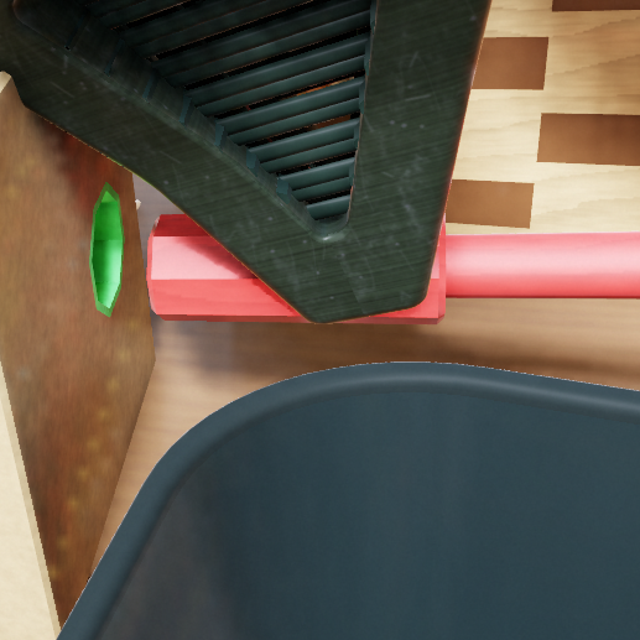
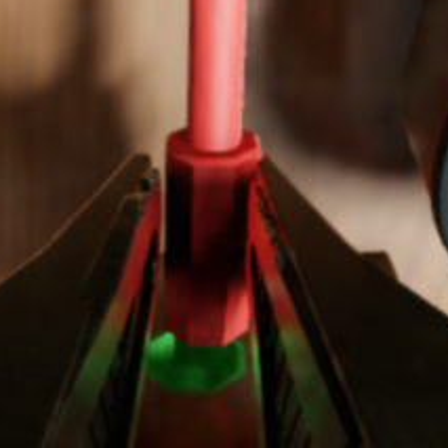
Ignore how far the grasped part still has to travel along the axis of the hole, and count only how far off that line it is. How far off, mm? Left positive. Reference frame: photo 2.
-2 mm
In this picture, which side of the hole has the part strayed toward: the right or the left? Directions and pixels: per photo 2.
It has strayed toward the right.
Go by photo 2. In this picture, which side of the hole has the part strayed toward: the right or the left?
It has strayed toward the right.
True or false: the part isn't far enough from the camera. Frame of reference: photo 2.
False
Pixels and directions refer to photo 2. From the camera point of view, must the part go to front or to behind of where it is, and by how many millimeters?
To front, 2 mm
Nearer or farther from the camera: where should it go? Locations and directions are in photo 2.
nearer
